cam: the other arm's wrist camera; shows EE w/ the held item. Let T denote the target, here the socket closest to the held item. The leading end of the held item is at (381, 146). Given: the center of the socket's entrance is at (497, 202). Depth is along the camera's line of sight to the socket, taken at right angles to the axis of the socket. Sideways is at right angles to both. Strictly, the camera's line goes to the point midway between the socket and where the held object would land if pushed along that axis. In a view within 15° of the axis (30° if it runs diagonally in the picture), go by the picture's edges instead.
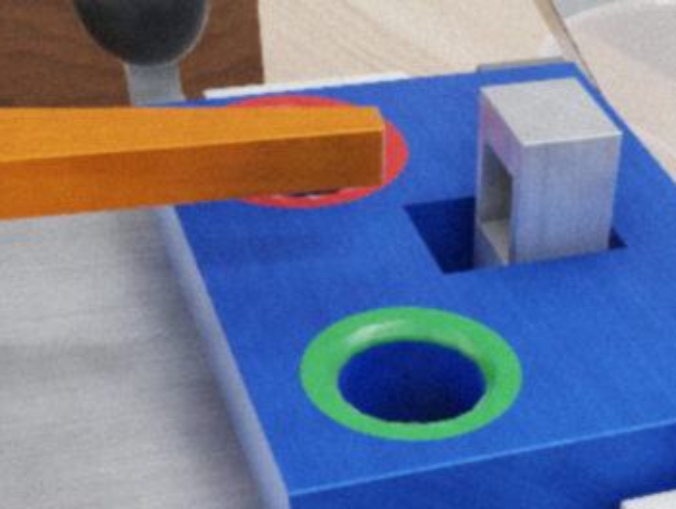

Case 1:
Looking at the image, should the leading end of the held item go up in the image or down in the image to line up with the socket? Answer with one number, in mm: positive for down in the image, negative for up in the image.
8

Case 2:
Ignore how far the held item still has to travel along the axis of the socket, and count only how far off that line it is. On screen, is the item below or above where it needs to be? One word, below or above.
above
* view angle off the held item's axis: 77°

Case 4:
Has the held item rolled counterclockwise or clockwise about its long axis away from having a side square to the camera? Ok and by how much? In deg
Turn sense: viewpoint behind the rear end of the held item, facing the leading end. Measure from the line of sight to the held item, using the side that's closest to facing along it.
clockwise, 33°
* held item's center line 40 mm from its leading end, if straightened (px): (57, 183)

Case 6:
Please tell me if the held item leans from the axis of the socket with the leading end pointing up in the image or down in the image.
down

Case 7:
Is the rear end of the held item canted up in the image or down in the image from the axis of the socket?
up

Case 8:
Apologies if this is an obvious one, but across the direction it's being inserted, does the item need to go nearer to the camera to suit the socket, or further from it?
further
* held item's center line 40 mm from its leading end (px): (54, 173)
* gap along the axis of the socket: 16 mm

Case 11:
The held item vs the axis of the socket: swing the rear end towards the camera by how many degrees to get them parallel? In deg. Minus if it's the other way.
2

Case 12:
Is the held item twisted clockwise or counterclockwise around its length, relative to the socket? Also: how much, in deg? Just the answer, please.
clockwise, 6°
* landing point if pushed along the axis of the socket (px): (501, 132)
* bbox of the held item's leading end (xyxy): [375, 104, 387, 186]
